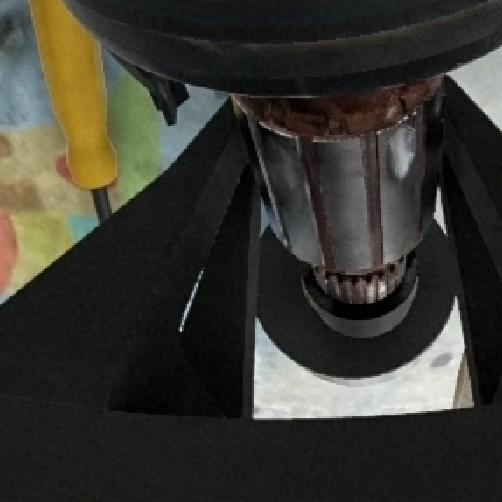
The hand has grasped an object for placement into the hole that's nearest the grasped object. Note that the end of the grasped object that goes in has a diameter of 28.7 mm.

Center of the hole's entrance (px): (352, 276)
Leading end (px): (363, 294)
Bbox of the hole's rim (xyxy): [302, 229, 404, 326]
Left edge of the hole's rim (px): (301, 276)
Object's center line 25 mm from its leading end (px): (358, 253)
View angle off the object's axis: 24 degrees
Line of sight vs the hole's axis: 13 degrees
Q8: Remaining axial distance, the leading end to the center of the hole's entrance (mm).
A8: Hard to tell from nearly end-on: roughly 3 to 24 mm. A look from the side would settle it.
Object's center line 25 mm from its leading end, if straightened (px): (360, 274)
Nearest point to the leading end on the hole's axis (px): (351, 267)
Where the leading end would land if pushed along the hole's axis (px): (364, 302)
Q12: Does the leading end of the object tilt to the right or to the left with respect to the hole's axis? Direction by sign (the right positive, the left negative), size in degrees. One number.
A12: +1
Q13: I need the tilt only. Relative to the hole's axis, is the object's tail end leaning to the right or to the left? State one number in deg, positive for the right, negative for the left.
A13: -1
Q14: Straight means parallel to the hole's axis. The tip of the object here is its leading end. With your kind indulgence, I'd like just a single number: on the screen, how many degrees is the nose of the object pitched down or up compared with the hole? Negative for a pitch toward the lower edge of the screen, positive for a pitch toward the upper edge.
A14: -12°
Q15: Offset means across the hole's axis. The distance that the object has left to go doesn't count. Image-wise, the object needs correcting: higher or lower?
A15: Higher
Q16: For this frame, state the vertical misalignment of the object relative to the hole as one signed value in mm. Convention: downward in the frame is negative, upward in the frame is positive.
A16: -8 mm
